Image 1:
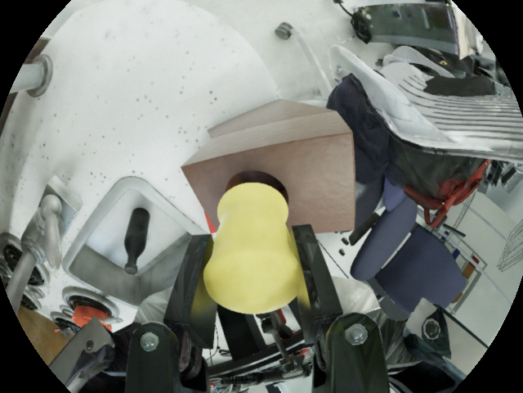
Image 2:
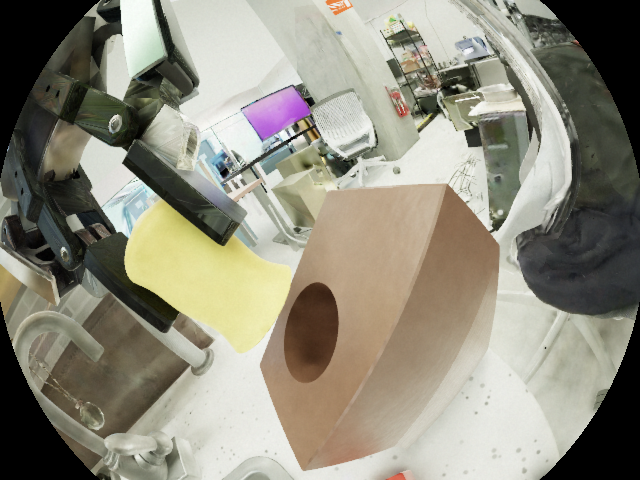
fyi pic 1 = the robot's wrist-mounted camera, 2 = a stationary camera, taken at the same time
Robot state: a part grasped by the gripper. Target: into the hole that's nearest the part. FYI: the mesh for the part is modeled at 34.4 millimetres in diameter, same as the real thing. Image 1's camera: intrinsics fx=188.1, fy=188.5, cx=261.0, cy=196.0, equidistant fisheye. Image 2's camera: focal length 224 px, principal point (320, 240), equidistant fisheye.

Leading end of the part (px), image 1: (252, 214)
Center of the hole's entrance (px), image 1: (256, 198)
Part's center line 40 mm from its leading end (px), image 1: (253, 284)
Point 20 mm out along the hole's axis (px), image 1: (247, 223)
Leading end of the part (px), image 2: (261, 308)
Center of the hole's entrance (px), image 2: (306, 331)
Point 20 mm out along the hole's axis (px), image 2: (252, 321)
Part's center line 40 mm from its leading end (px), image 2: (160, 237)
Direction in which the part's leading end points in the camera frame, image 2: [0.73, 0.59, 0.35]
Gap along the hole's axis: 17.6 mm
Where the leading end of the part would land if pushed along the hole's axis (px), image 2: (306, 318)
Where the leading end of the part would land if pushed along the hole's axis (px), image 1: (260, 192)
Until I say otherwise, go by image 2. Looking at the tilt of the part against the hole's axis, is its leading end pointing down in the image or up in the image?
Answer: Down
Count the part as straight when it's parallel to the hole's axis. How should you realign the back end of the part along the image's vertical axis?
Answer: Tilt it down
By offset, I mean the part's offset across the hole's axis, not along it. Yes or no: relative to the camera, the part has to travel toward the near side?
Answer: Yes
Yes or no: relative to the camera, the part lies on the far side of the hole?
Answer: Yes
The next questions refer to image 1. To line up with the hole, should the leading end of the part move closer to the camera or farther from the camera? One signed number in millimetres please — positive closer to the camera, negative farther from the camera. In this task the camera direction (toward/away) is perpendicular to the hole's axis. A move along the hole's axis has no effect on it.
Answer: -5.1
